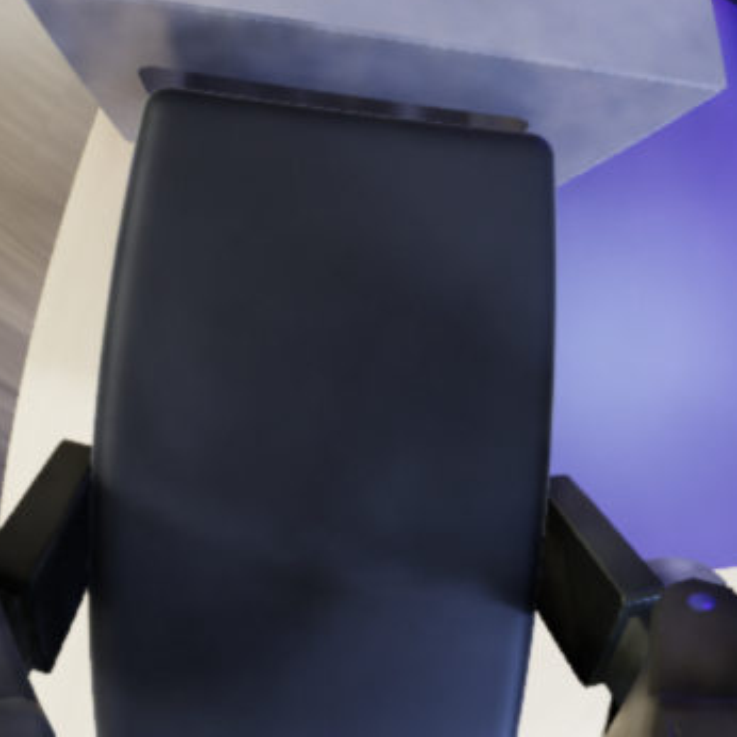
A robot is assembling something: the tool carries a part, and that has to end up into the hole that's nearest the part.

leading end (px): (344, 144)
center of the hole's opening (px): (327, 134)
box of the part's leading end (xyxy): [152, 78, 553, 185]
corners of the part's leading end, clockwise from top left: (152, 78), (553, 129), (479, 185), (187, 150)
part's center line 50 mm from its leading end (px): (323, 391)
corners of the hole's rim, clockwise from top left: (132, 62), (537, 120), (463, 179), (172, 140)
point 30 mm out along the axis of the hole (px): (312, 272)
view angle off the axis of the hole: 72°

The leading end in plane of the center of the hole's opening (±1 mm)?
no
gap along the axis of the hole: 4 mm
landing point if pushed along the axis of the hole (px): (346, 127)
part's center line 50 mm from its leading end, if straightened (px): (321, 391)

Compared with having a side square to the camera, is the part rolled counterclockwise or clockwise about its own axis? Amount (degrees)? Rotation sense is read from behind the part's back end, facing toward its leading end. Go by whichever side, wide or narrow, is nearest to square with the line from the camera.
clockwise, 4°

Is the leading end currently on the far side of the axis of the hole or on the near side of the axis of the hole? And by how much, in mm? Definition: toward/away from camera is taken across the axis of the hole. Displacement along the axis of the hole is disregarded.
near side, 6 mm

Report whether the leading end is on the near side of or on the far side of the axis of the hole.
near side

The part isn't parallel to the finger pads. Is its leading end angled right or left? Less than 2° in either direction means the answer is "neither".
neither

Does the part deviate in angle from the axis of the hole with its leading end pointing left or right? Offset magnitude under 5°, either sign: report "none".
none

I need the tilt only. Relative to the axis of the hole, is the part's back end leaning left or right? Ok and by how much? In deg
0°
